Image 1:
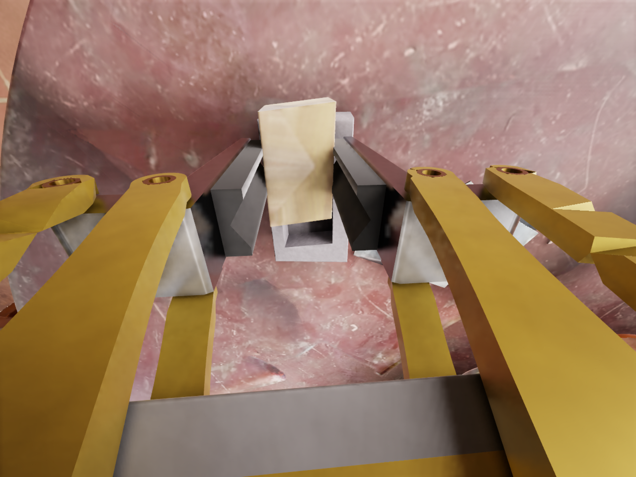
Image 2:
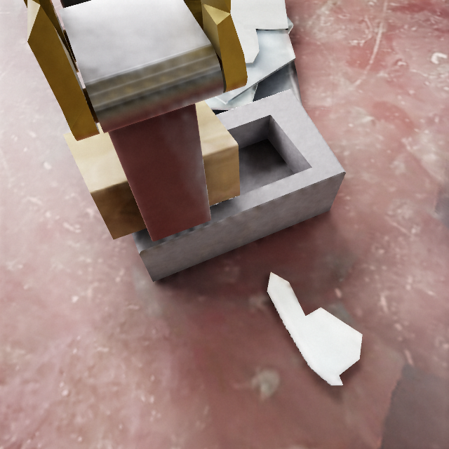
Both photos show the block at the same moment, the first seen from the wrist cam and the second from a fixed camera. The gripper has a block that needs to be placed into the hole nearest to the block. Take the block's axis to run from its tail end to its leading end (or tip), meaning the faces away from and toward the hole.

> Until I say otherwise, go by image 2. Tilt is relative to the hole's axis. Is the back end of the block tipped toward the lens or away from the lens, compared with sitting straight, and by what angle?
Away from the lens, 7.6°
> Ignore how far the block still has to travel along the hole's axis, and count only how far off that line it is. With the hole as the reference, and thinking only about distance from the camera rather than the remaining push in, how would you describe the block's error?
Closer to the camera than the target
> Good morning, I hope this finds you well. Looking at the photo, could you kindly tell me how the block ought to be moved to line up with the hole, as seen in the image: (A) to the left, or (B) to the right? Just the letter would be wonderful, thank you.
B
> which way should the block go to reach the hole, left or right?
right
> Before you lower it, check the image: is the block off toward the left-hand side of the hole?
Yes
